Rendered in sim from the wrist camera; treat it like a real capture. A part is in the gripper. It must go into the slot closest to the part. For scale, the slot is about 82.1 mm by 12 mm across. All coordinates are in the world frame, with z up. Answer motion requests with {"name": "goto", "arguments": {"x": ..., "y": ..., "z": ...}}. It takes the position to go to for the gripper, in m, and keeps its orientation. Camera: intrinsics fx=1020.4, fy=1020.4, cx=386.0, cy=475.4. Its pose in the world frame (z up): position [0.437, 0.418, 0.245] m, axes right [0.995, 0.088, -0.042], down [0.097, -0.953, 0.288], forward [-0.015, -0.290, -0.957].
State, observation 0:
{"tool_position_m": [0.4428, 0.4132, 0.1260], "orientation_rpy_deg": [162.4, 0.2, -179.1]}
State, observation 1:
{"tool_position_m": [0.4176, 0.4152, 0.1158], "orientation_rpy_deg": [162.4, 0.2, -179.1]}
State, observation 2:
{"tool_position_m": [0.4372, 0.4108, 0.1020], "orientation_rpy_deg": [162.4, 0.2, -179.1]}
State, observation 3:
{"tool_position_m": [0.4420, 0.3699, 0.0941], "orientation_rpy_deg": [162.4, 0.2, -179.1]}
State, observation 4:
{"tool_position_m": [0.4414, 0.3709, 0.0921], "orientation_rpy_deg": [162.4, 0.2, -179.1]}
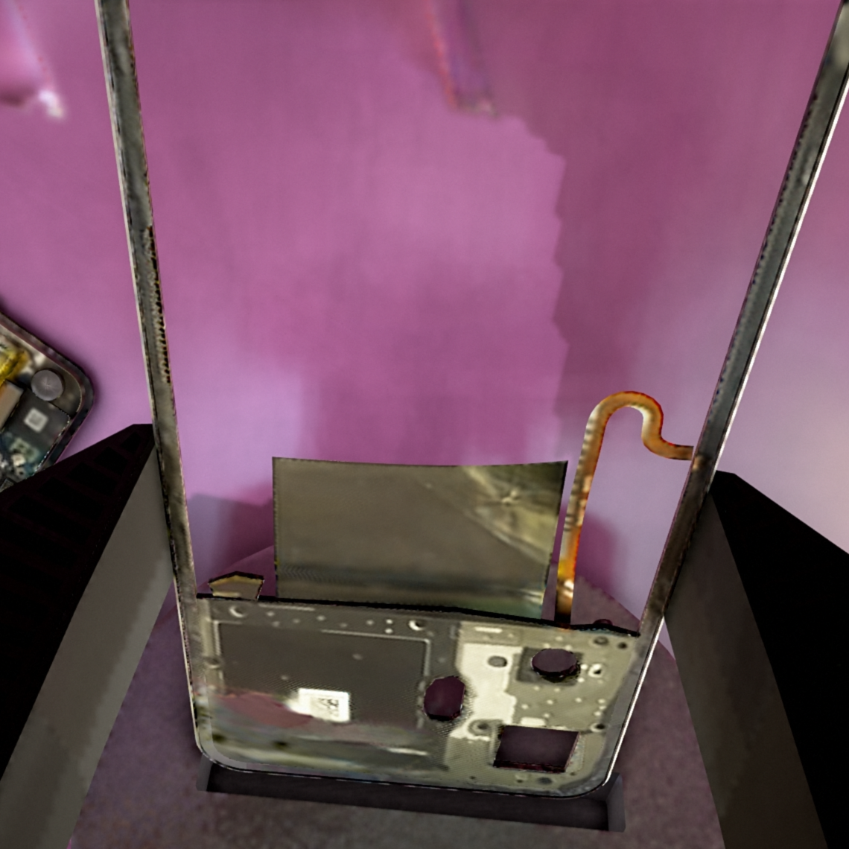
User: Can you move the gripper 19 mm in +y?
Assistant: {"name": "goto", "arguments": {"x": 0.4414, "y": 0.3899, "z": 0.0921}}
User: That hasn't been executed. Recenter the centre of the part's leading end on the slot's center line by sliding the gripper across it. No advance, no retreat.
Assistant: {"name": "goto", "arguments": {"x": 0.4439, "y": 0.3707, "z": 0.0924}}
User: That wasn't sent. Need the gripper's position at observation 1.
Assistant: [0.4176, 0.4152, 0.1158]
